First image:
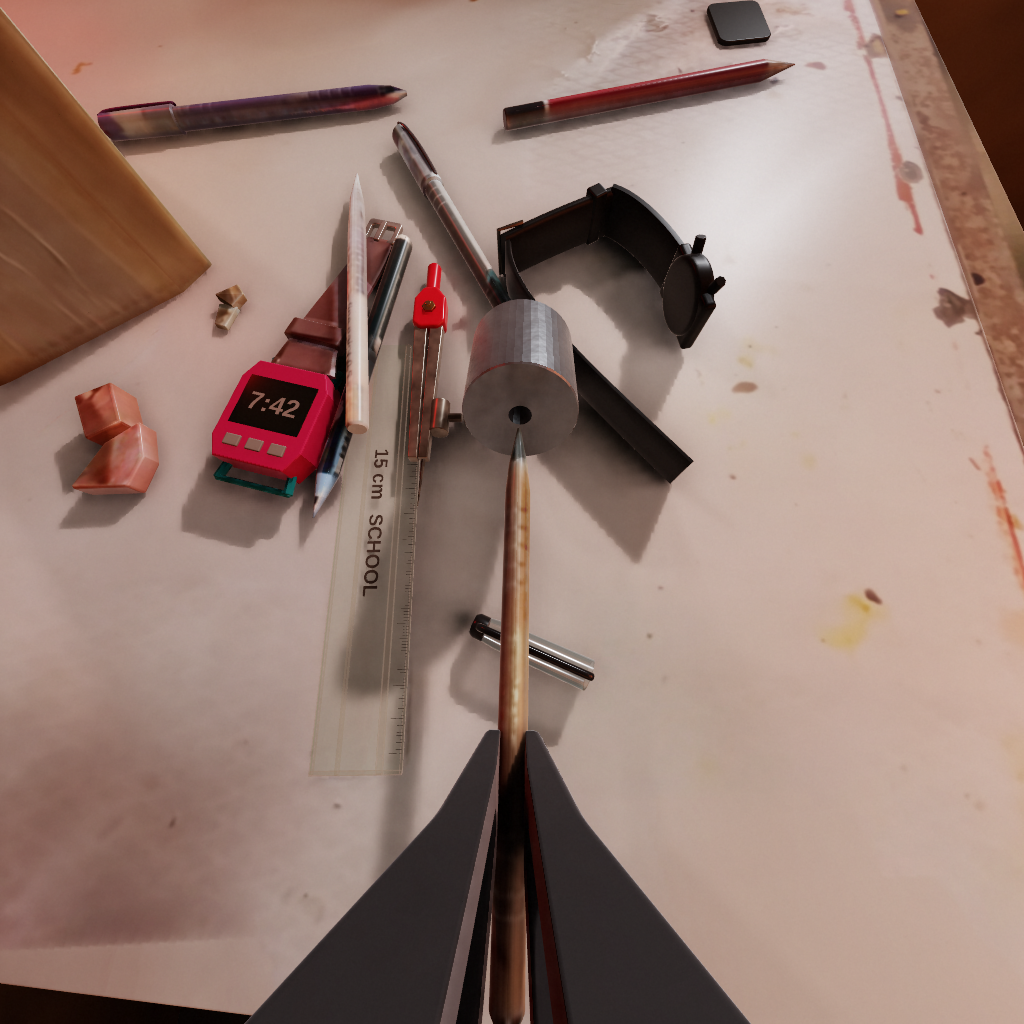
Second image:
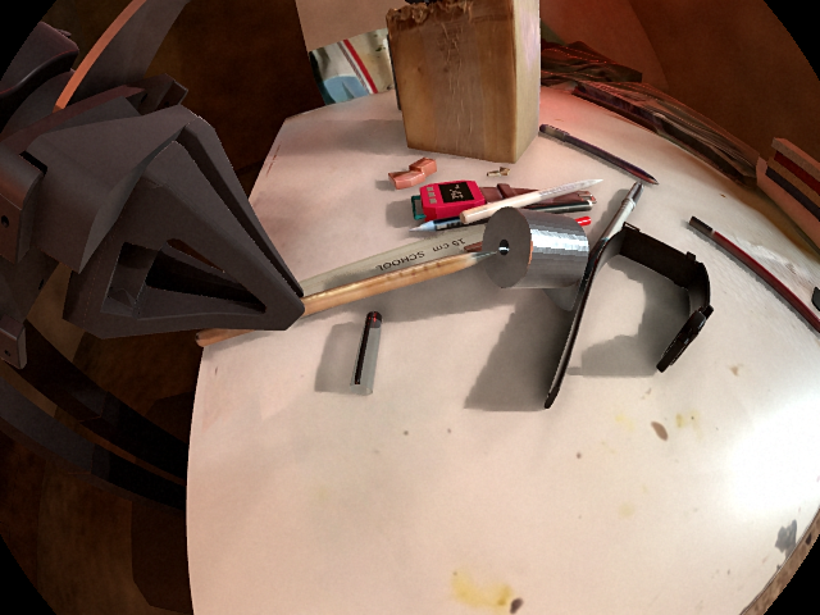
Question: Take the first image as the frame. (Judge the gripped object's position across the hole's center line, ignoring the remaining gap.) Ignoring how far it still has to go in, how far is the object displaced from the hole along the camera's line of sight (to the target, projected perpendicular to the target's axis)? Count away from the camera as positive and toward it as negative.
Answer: +2.9 mm
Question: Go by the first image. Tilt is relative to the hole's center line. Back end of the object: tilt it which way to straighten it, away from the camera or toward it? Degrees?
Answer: Toward the camera, 18.6°
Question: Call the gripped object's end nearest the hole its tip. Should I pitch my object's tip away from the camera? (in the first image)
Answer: Yes.
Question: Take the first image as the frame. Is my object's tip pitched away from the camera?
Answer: No.
